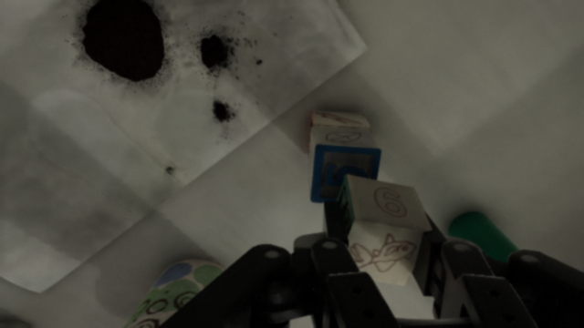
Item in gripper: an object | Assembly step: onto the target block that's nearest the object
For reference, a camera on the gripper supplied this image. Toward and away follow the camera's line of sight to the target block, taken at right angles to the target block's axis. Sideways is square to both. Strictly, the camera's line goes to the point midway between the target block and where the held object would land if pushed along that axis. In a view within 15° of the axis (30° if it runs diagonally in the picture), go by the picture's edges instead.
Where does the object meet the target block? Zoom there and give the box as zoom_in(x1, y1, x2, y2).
zoom_in(250, 100, 450, 300)
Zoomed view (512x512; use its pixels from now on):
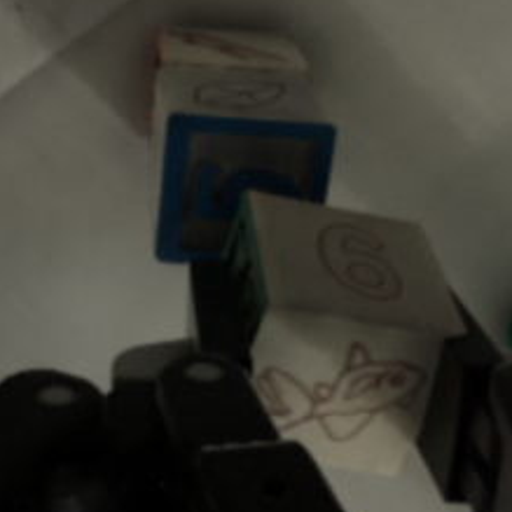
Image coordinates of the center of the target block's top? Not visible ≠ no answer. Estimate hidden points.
(243, 196)
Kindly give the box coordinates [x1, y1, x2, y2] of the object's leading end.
[198, 186, 418, 350]
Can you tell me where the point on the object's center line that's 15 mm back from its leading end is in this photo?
(319, 330)
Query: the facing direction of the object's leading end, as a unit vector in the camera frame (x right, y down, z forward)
[0.01, -0.52, 0.85]
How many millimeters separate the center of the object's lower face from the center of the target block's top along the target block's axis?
9.5 mm
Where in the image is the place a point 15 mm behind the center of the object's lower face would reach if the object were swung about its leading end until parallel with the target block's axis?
(322, 318)
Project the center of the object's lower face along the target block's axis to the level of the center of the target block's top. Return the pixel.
(295, 247)
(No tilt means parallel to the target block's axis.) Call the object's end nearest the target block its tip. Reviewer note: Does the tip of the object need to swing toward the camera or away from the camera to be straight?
The tip needs to swing 8° away from the camera.
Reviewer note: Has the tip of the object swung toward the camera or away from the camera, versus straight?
The tip has swung 8° toward the camera.
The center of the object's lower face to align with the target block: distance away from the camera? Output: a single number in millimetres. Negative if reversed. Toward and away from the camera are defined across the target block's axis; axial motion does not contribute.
-13.2
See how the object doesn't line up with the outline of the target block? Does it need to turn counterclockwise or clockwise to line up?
counterclockwise
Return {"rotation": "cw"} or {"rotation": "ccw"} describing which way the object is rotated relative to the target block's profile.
{"rotation": "cw"}
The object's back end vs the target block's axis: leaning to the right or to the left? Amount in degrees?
4° left
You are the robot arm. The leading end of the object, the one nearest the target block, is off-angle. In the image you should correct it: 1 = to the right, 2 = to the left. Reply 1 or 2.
2
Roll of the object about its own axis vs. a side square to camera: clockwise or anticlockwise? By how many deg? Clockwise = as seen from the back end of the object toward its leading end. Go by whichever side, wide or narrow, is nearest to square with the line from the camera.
30° clockwise
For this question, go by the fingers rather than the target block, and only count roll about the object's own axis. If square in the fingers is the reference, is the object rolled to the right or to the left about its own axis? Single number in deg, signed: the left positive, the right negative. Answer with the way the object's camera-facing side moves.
-12
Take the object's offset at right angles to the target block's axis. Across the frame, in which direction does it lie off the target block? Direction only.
right
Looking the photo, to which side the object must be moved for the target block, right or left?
Left
